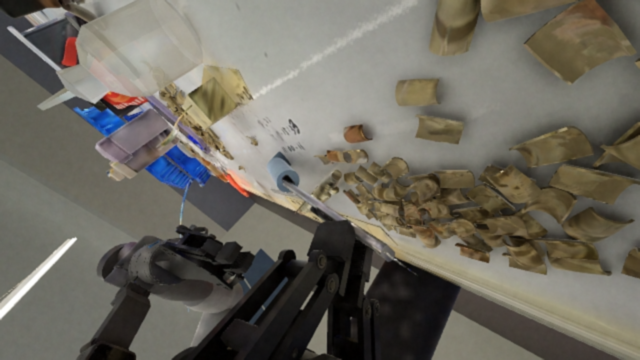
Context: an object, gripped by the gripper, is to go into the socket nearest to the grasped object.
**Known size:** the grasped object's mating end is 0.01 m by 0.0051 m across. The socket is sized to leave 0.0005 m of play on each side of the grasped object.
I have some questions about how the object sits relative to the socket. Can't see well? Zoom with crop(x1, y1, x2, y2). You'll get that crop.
crop(240, 140, 340, 240)
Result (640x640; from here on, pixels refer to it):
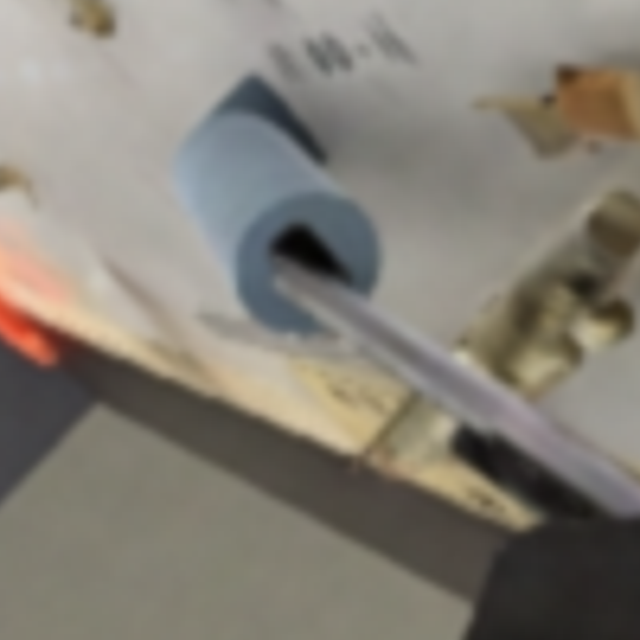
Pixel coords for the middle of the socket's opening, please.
(309,266)
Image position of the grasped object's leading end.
(304,286)
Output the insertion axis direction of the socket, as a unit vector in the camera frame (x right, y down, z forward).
[-0.37, -0.30, 0.88]
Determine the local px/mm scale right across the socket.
7.4
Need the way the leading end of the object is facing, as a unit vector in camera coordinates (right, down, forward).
[-0.51, -0.24, 0.83]
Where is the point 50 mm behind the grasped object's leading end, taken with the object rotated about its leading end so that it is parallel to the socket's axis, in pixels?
(426,450)
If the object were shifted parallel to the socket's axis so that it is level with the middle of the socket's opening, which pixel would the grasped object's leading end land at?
(298,278)
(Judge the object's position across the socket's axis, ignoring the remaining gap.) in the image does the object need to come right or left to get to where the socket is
right
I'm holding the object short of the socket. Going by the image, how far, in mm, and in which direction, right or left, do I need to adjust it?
1.6 mm, right
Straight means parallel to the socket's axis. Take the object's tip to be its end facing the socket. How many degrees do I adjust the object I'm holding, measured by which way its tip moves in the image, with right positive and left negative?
8°
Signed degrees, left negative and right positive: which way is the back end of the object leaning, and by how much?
+8°
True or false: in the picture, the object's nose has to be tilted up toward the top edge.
True
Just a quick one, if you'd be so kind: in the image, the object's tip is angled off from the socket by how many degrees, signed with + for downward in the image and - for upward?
+2°
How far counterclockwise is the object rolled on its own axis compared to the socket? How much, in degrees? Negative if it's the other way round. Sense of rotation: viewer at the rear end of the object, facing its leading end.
8
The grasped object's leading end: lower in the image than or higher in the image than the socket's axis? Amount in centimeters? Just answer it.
Lower, 0.16 cm
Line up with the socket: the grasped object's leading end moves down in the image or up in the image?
Up
